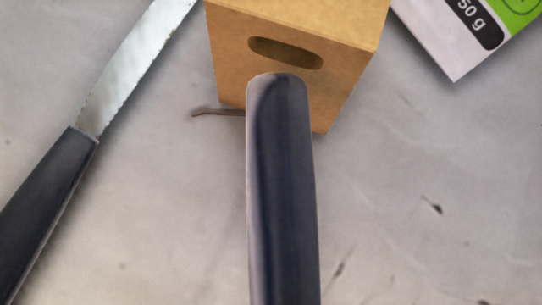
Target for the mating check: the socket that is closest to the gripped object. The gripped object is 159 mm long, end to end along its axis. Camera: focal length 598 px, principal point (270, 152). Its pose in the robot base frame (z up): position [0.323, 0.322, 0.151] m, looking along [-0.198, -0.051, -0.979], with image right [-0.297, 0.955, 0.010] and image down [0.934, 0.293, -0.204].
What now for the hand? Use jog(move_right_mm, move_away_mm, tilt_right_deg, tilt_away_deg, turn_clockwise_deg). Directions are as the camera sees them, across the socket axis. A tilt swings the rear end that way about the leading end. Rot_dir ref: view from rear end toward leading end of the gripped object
jog(0.5, 0.1, -20, -8, 0)
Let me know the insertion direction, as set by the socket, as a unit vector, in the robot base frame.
[-1.00, 0.00, 0.00]
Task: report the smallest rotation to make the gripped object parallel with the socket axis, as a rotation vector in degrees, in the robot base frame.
[0, -9, -19]
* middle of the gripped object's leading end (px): (276, 72)
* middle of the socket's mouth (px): (285, 53)
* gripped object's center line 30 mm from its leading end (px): (281, 223)
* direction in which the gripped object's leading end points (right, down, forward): [-0.04, -1.00, 0.05]
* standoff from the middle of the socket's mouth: 0.005 m
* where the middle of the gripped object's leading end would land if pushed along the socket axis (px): (282, 52)
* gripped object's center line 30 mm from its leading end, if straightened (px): (229, 215)
